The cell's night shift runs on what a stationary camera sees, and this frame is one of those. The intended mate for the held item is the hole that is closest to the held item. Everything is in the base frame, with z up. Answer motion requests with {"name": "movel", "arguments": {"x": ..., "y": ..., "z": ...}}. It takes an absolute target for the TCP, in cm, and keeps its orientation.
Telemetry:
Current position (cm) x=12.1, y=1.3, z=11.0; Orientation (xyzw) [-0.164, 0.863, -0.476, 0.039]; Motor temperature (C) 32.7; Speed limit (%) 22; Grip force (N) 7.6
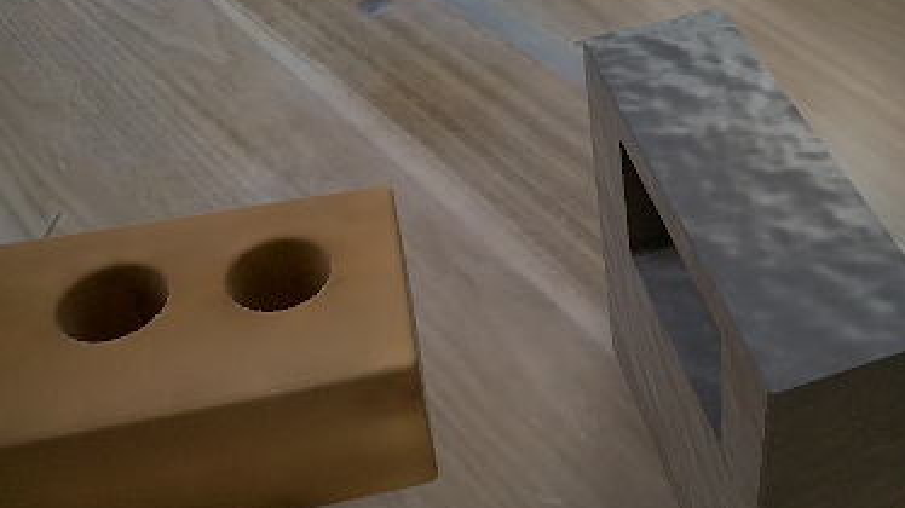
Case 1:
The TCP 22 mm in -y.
{"name": "movel", "arguments": {"x": 12.1, "y": -0.9, "z": 11.0}}
